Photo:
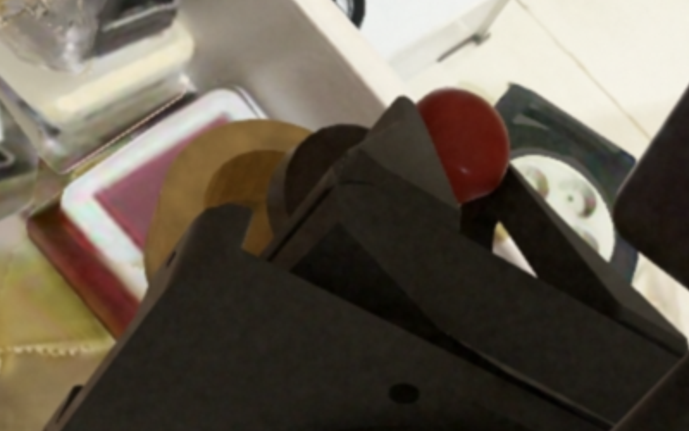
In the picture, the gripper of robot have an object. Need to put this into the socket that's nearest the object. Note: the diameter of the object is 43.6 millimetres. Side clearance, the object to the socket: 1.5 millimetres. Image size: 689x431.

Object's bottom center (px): [337, 210]
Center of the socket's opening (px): [276, 211]
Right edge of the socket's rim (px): [344, 226]
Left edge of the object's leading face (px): [265, 189]
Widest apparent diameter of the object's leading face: 153 px
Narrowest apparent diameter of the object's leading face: 133 px
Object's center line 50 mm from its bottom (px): [430, 159]
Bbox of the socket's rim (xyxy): [202, 149, 344, 277]
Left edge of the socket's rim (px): [204, 195]
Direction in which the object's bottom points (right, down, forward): [-0.58, 0.28, 0.77]
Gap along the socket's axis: 0.0395 m
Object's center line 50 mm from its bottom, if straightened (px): [401, 117]
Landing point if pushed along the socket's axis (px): [300, 265]
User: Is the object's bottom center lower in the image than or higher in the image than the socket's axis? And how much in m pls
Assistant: Lower, 0.0177 m
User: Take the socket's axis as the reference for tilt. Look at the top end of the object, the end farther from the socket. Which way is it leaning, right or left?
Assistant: Right
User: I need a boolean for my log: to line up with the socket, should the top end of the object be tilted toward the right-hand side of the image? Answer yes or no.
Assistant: no
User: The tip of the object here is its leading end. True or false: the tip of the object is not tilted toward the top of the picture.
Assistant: False
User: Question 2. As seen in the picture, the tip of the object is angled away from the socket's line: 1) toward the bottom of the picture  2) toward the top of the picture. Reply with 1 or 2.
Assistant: 2
